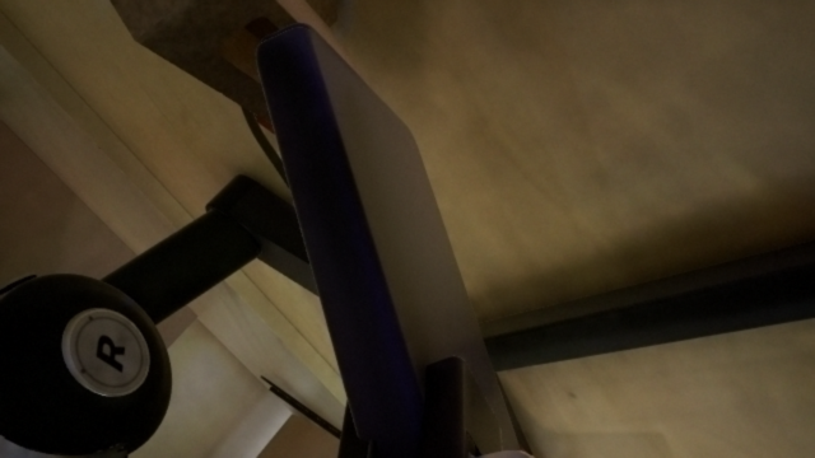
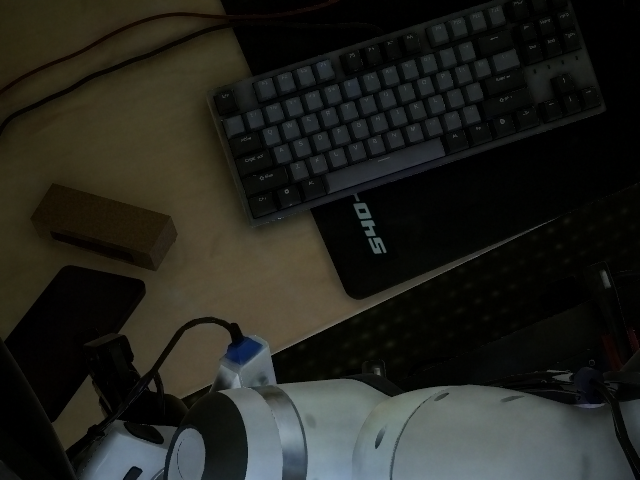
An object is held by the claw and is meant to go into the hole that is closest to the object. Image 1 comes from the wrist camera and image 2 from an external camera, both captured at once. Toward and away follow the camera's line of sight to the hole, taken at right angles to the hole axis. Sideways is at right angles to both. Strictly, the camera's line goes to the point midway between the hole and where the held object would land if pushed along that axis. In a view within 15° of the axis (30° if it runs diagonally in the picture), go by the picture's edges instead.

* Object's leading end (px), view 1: (344, 86)
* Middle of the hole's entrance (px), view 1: (304, 86)
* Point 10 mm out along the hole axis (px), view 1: (322, 113)
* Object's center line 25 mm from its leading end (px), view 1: (373, 175)
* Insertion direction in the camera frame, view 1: [-0.55, -0.80, 0.23]
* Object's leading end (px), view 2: (106, 275)
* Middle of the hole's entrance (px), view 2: (91, 246)
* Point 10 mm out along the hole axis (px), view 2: (86, 255)
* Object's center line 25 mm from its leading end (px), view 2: (93, 293)
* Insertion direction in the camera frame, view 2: [0.41, -0.77, 0.48]
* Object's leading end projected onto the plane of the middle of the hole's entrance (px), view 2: (116, 260)
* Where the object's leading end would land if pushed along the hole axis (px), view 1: (308, 33)
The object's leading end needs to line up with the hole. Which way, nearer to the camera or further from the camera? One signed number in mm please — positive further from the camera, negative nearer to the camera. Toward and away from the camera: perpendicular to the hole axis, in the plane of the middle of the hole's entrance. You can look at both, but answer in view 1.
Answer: 23.5
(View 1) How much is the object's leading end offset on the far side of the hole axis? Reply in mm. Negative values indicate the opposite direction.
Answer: -23.5
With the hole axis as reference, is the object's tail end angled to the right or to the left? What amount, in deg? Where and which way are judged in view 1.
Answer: Left, 16°
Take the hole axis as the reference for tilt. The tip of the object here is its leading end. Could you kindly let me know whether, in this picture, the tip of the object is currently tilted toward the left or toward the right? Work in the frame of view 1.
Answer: The tip is tilted toward the right.
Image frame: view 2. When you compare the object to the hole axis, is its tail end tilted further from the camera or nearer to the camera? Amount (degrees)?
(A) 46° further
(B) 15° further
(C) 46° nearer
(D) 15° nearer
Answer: D
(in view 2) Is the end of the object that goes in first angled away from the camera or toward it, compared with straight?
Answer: away
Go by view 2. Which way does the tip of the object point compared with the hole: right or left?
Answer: Right
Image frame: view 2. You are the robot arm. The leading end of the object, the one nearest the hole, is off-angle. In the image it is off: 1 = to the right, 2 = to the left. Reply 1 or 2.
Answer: 1
